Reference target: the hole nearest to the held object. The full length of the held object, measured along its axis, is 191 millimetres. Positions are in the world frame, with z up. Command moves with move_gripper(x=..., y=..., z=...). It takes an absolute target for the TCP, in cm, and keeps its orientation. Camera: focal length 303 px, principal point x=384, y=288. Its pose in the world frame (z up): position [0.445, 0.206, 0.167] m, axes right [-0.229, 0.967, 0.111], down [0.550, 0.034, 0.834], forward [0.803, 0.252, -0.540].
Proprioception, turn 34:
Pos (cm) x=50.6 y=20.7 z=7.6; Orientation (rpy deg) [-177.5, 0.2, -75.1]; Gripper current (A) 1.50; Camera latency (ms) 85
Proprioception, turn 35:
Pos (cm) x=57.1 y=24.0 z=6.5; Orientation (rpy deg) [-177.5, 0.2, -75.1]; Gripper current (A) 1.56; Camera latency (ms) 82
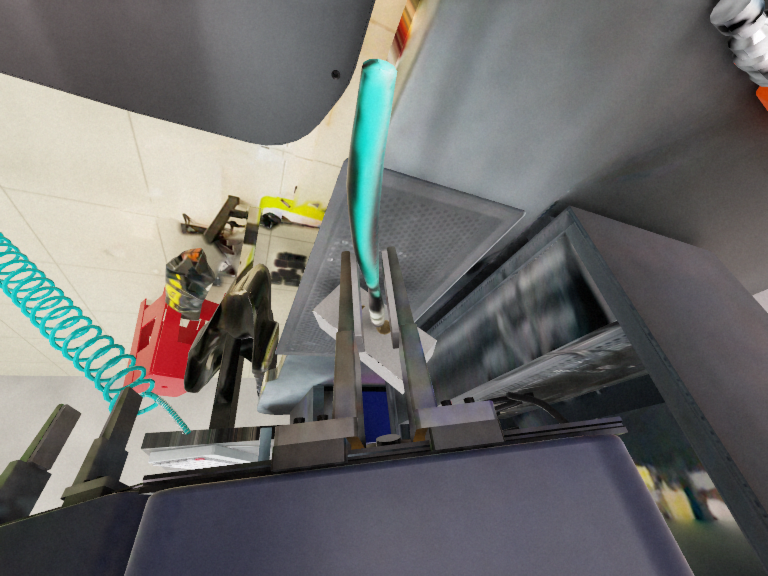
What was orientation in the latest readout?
[-177.5, 0.2, -75.1]
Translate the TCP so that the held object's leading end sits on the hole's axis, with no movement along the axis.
move_gripper(x=57.0, y=24.5, z=6.7)
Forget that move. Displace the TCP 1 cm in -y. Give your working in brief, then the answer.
Now at x=57.1 y=24.0 z=6.5
Move by x=0.0 y=-1.0 z=0.0
x: 57.1 + 0.0 = 57.1
y: 24.0 - 1.0 = 23.0
z: 6.5 + 0.0 = 6.5
=> move_gripper(x=57.1, y=23.0, z=6.5)
